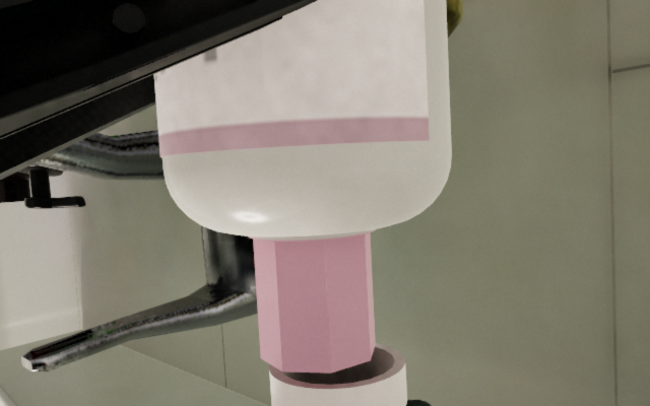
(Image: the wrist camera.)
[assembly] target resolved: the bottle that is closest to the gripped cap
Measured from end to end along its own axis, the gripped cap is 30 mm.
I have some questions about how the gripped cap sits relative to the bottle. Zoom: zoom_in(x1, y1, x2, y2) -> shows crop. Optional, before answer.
zoom_in(210, 136, 480, 406)
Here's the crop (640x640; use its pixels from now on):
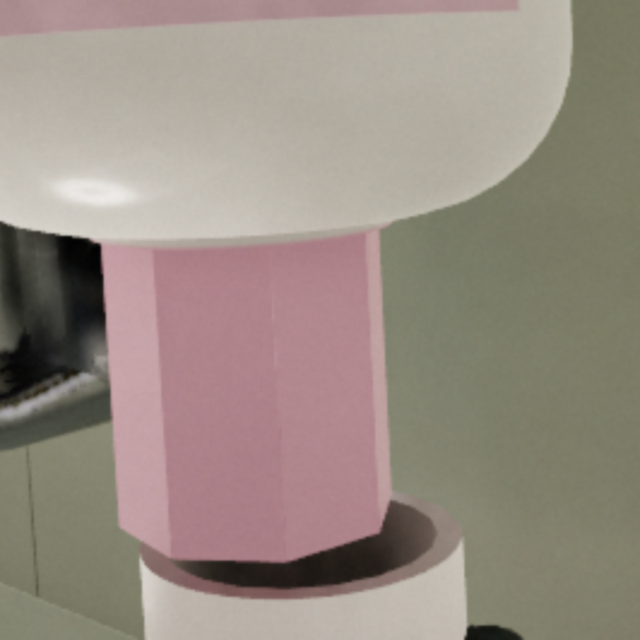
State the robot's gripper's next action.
Shift the gripped cap 3 mm to the left and 8 mm toward the viewer. Then slide it straight on.
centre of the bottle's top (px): (259, 511)
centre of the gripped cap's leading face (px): (300, 535)
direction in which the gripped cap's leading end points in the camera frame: [-0.06, -1.00, -0.05]
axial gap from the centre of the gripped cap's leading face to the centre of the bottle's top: 5 mm
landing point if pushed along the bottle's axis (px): (296, 473)
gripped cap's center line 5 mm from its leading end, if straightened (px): (304, 601)
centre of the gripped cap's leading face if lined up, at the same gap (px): (263, 579)
